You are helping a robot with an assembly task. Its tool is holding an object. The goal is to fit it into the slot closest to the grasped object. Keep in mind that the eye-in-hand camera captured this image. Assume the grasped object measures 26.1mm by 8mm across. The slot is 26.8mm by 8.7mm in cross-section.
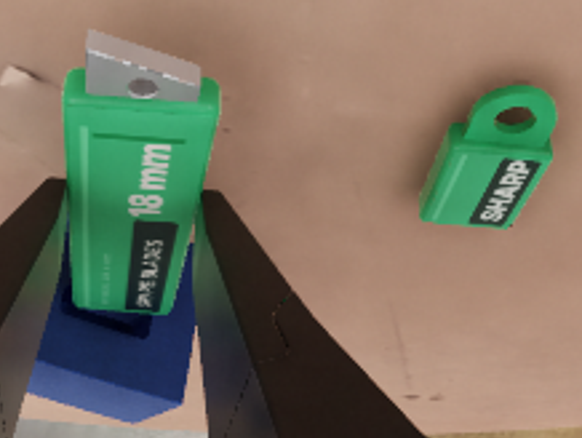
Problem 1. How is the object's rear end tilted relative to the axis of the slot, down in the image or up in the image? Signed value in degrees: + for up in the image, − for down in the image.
3

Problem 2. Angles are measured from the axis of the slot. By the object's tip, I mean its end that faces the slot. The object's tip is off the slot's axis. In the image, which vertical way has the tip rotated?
Down

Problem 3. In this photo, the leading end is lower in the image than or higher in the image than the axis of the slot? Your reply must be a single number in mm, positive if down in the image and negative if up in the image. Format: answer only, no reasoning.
-0.4

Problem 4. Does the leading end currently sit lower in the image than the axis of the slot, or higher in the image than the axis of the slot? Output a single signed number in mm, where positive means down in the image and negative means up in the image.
-0.4

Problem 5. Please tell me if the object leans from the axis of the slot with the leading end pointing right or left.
right

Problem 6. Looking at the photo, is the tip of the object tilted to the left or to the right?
To the right.

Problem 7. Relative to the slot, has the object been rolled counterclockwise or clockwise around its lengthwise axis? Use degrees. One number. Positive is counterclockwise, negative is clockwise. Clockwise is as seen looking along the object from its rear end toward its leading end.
6

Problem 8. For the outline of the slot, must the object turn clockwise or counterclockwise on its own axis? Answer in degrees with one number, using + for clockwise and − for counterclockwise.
6
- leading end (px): x=122, y=299
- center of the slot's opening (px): x=106, y=312
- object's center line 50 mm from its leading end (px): x=131, y=210
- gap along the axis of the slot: 11.0 mm
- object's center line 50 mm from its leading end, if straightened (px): x=212, y=228
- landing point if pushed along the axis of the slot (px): x=107, y=311
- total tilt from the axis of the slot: 20°
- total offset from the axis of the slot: 0.5 mm
